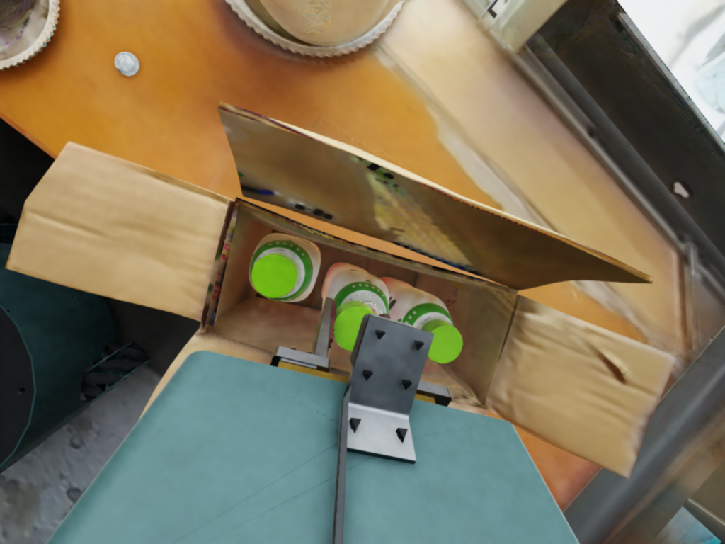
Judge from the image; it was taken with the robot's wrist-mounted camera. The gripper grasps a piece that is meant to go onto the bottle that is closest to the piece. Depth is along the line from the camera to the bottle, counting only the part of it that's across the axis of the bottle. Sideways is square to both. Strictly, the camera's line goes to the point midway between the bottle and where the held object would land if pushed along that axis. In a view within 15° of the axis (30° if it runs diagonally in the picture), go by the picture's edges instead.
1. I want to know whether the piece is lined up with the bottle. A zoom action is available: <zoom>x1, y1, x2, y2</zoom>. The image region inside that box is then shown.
<zoom>310, 250, 430, 370</zoom>
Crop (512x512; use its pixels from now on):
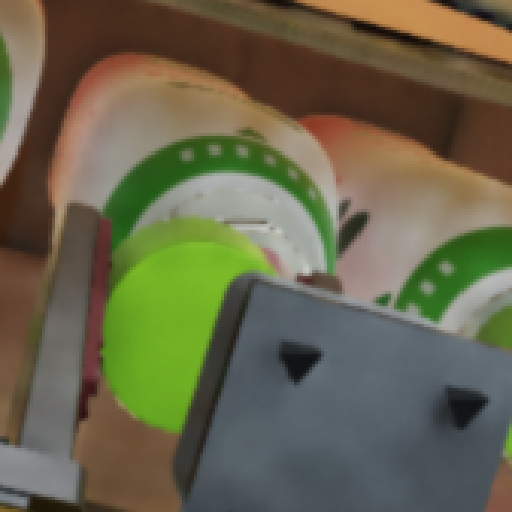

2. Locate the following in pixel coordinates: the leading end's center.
(186, 311)

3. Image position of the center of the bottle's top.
(242, 303)

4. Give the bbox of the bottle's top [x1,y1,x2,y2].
[172, 232, 312, 371]

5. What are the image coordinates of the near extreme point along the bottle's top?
(210, 240)

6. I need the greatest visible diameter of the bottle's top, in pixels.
144

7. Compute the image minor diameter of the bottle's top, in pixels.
137

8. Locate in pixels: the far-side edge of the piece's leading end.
(228, 393)

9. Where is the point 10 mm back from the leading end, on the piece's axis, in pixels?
(193, 328)

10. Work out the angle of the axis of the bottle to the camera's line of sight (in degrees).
17

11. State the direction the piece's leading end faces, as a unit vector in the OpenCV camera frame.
[-0.14, -0.10, 0.99]

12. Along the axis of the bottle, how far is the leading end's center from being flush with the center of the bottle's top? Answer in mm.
9.9 mm

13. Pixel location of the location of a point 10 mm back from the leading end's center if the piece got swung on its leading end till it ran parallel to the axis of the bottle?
(193, 328)

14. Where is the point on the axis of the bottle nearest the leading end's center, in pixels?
(252, 318)

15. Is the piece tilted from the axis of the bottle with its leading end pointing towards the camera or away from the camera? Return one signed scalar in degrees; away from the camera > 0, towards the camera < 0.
0

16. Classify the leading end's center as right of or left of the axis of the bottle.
Left

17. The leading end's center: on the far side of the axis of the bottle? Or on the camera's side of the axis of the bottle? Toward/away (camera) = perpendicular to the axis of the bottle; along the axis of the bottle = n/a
Camera's side

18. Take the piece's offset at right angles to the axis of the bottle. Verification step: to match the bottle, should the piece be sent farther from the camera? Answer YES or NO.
YES
